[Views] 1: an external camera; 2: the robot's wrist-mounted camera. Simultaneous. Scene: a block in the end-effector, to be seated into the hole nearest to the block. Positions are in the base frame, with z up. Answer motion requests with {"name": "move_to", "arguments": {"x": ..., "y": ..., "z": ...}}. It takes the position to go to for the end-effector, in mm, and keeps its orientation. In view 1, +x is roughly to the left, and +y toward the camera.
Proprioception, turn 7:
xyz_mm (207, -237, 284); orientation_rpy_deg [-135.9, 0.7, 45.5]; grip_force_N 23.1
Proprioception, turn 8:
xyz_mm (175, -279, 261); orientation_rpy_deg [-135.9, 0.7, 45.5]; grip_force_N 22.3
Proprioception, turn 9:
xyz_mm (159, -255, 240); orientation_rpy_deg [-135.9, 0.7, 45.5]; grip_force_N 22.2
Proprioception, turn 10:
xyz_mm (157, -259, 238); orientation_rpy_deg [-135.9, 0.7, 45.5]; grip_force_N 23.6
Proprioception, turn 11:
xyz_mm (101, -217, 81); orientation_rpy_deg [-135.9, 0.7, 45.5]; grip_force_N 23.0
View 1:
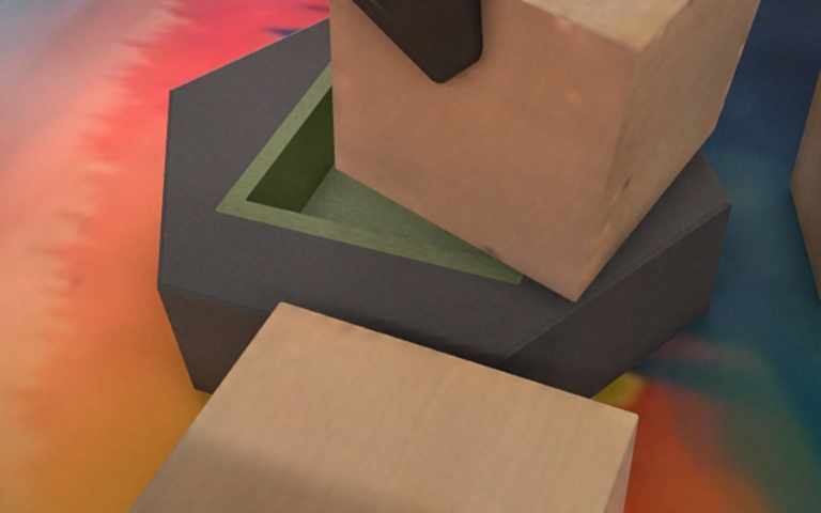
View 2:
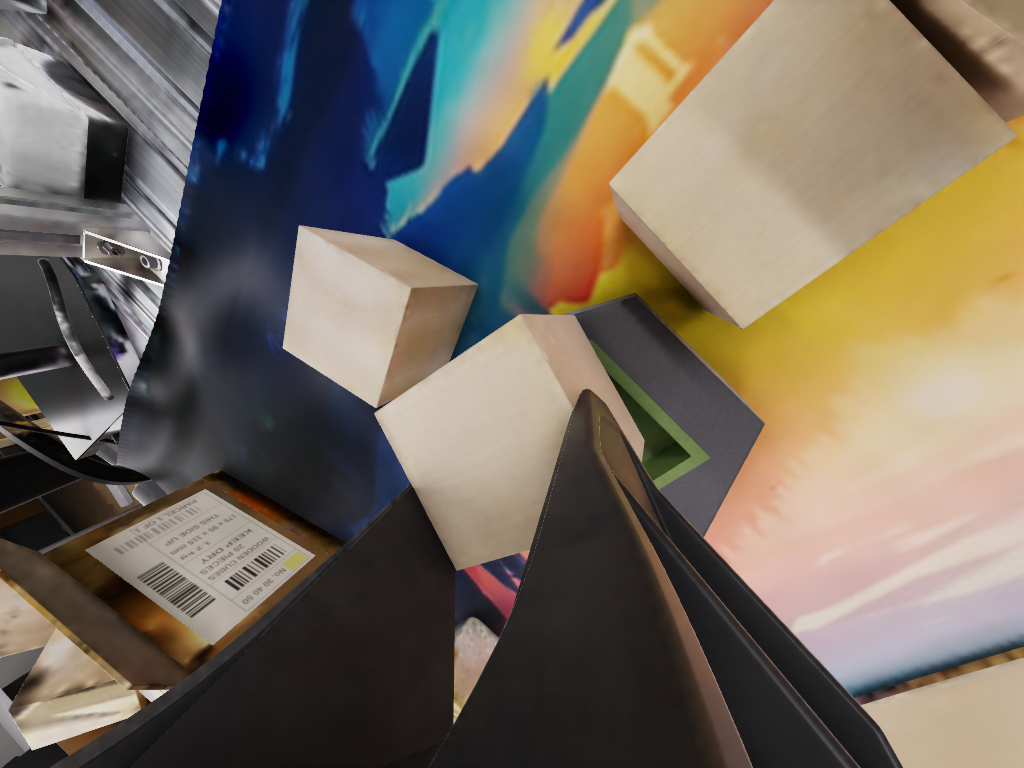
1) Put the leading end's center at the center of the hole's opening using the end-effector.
{"name": "move_to", "arguments": {"x": 122, "y": -231, "z": 76}}
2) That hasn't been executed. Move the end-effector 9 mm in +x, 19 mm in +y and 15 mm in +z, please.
{"name": "move_to", "arguments": {"x": 110, "y": -198, "z": 96}}
